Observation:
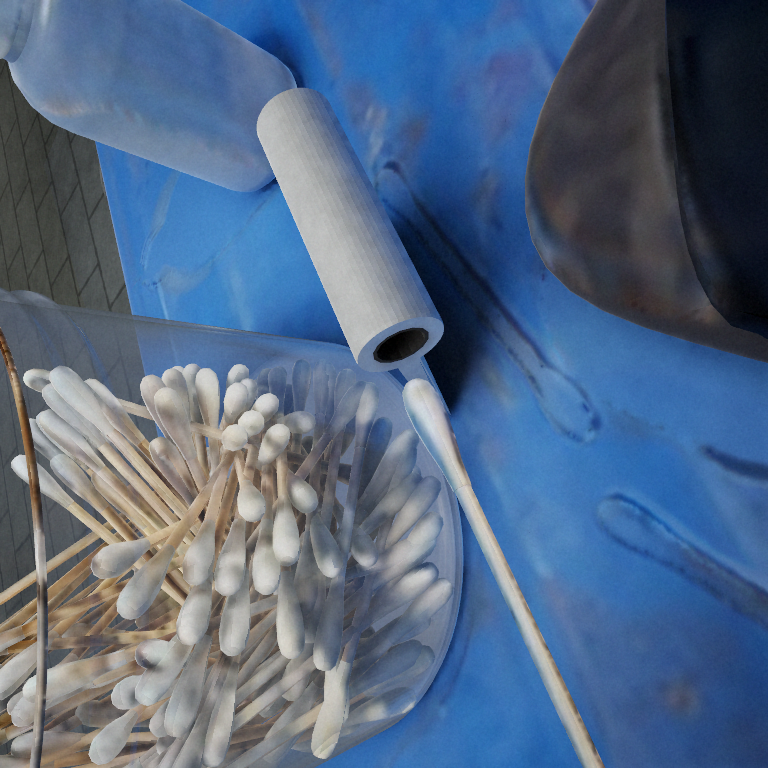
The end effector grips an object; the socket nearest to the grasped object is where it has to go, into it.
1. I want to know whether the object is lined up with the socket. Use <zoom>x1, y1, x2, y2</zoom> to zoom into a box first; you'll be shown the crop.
<zoom>230, 210, 640, 620</zoom>
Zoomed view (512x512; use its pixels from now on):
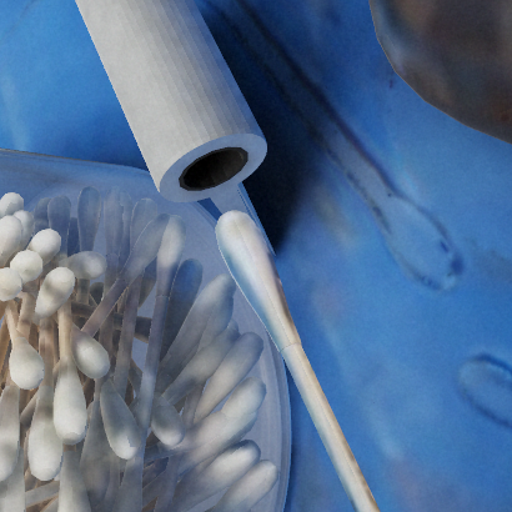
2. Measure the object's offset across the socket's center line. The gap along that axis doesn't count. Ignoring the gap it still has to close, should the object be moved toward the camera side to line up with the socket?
No
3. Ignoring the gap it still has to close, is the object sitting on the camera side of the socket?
Yes
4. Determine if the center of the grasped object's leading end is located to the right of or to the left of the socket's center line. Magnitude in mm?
0.7 mm left
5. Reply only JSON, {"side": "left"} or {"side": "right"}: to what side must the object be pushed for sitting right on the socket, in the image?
{"side": "right"}
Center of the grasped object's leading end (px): [227, 214]
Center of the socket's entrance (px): [213, 169]
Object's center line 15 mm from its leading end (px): [290, 347]
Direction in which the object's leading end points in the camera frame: [-0.37, -0.83, 0.41]
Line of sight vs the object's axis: 67°
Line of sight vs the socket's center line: 64°
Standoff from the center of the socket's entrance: 7.5 mm
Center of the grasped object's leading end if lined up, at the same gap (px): [240, 226]
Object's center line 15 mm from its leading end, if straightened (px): [290, 348]
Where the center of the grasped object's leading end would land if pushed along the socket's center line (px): [199, 154]
